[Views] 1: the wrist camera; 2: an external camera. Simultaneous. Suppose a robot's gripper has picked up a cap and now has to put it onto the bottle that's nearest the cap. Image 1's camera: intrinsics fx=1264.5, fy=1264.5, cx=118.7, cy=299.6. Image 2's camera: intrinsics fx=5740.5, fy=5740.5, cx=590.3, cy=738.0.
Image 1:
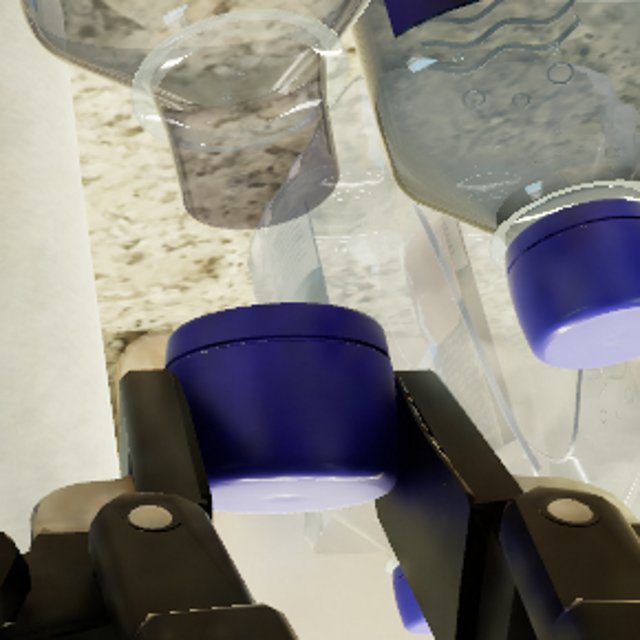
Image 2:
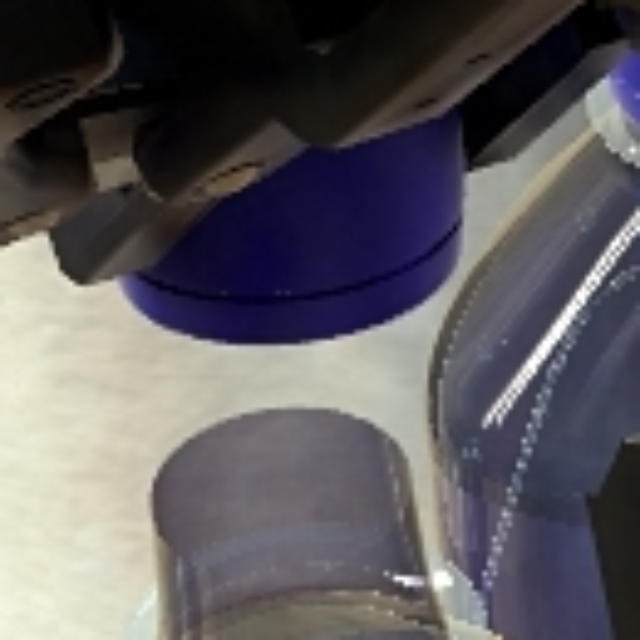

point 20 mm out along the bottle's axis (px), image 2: [257, 310]
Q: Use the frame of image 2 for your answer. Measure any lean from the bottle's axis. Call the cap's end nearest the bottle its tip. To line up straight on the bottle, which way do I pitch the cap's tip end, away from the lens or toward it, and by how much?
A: Away from the lens, 11.0°
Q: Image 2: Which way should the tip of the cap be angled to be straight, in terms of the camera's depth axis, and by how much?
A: Away from the camera, 11.0°
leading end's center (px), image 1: [274, 335]
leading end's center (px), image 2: [290, 267]
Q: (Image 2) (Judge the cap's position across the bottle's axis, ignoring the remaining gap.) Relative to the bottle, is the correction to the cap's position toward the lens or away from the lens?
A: Away from the lens
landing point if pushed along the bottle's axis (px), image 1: [243, 182]
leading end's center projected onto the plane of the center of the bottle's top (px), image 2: [319, 490]
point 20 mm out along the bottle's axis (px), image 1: [285, 309]
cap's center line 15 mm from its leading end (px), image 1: [281, 445]
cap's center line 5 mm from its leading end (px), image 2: [284, 213]
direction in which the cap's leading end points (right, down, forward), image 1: [-0.02, -0.95, 0.32]
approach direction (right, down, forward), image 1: [-0.12, -0.87, 0.47]
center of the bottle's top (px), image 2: [281, 490]
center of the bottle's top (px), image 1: [260, 188]
